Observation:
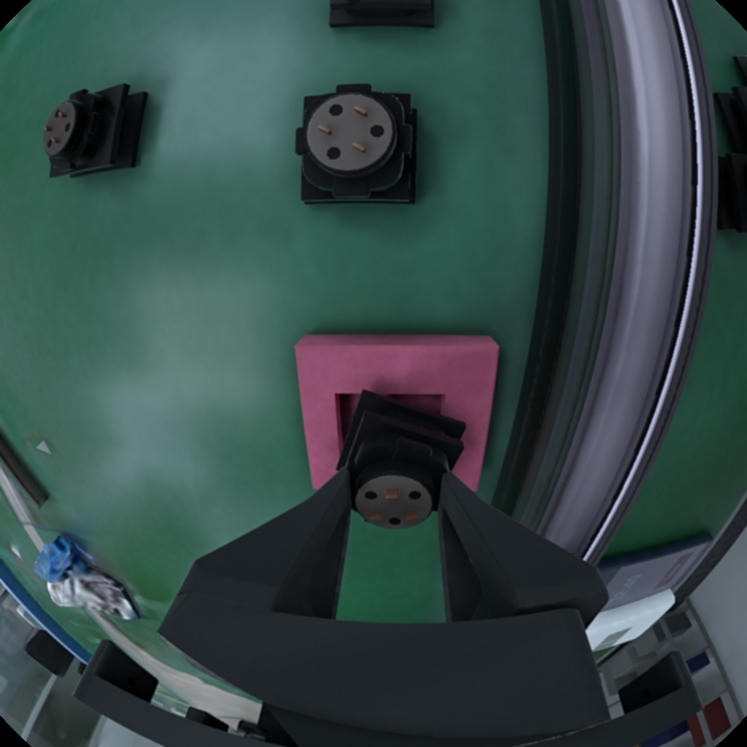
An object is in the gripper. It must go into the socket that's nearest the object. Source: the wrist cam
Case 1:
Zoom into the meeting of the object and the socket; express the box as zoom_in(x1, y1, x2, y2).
zoom_in(330, 320, 550, 540)
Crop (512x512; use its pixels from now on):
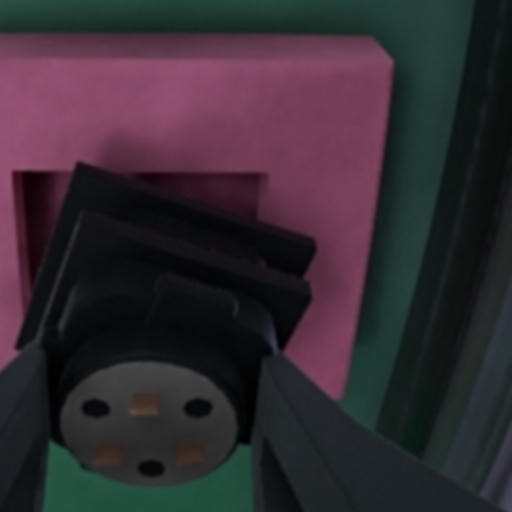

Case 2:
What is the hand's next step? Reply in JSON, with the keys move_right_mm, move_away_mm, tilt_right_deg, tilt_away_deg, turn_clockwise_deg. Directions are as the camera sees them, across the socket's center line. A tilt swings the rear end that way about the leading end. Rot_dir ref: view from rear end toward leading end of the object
{"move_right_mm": -3.8, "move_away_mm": 0.2, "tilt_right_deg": 2, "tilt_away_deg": -1, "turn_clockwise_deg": -19}

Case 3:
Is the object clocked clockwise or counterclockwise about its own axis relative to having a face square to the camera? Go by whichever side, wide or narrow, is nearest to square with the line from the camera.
Clockwise

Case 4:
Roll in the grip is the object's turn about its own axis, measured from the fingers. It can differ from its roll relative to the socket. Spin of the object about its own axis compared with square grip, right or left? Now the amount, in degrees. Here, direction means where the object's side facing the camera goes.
Right, 17.7°

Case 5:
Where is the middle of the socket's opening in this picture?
x=139, y=273

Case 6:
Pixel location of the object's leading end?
x=159, y=292

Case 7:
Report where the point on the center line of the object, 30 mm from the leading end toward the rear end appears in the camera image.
x=150, y=404

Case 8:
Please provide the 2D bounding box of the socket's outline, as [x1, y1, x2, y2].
[11, 169, 269, 362]

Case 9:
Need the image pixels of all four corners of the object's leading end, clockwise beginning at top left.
x=76, y=158, x=316, y=237, x=228, y=401, x=16, y=337

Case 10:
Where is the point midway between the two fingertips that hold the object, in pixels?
x=152, y=377

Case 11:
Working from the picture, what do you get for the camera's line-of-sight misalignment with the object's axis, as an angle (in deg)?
35.1°

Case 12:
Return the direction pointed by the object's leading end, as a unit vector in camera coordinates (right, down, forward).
[0.10, -0.39, 0.91]

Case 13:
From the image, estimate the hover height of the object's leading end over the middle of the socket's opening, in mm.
6.2 mm

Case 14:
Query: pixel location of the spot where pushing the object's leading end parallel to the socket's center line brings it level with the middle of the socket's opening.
x=159, y=273

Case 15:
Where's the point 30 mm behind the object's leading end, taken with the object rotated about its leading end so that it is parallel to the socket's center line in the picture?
x=158, y=403
